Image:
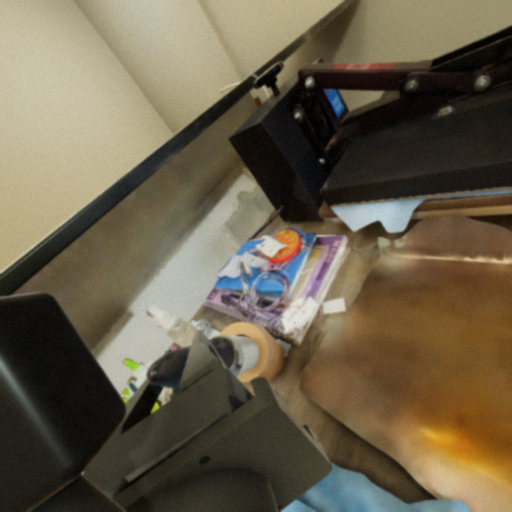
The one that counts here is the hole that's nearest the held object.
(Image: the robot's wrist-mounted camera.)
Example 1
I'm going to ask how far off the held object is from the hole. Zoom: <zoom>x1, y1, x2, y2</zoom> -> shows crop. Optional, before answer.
<zoom>190, 290, 290, 390</zoom>
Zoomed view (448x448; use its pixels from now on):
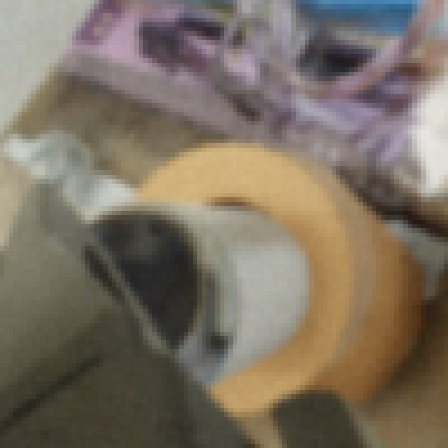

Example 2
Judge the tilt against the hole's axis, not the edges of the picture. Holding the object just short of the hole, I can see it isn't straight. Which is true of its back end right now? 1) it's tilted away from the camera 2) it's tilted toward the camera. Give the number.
2

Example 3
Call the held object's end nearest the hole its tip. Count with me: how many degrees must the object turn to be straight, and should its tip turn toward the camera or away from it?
5.0 degrees, toward the camera.

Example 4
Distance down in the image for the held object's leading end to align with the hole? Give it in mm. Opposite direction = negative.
-3

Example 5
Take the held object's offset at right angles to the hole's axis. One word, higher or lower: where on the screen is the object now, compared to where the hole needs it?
lower

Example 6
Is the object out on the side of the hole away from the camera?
No

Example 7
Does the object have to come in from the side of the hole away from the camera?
No

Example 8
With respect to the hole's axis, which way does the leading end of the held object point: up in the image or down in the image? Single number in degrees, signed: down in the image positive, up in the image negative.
1.0

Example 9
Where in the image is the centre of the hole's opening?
(227, 274)

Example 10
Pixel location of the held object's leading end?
(238, 284)

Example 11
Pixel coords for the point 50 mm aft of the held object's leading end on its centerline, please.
(198, 293)

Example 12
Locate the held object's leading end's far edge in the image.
(170, 304)

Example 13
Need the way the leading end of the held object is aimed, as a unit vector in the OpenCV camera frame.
[0.15, 0.33, 0.93]

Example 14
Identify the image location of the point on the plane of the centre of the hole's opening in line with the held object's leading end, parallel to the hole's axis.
(241, 283)
